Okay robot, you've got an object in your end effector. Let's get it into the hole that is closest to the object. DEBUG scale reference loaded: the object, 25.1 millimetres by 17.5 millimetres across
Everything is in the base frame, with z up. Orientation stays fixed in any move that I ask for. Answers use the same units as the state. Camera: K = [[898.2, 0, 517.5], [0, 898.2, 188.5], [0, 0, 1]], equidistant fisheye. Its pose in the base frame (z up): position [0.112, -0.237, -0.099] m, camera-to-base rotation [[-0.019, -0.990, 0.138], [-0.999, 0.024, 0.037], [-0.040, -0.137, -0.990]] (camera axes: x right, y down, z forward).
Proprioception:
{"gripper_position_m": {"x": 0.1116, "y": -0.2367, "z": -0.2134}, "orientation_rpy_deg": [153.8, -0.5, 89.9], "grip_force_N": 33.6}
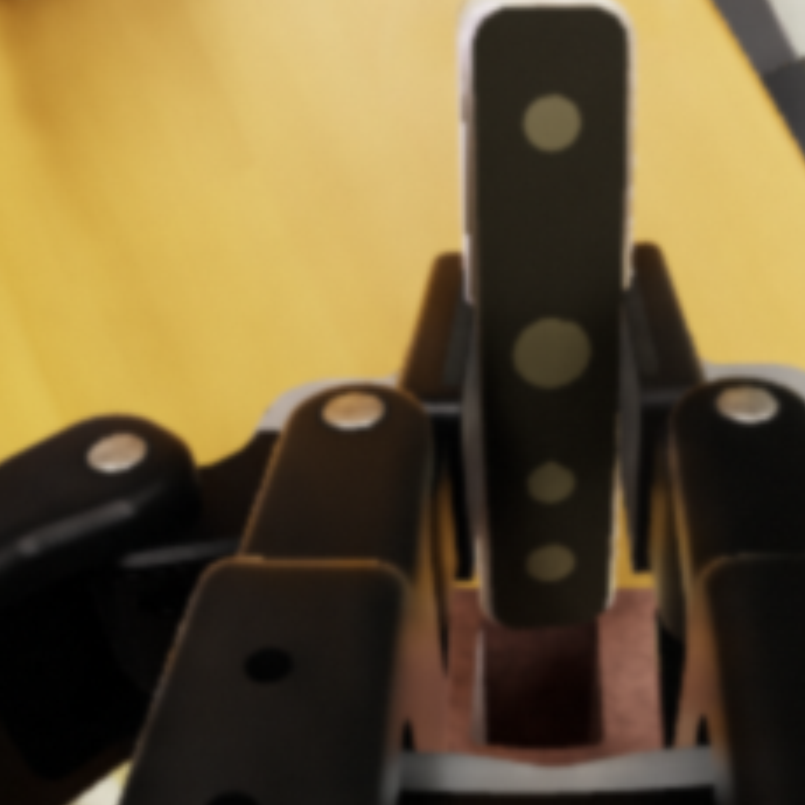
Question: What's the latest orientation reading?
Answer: [153.8, -0.5, 89.9]
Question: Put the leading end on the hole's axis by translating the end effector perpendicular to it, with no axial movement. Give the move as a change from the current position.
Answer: {"x": -0.0037, "y": -0.0001, "z": 0.0076}
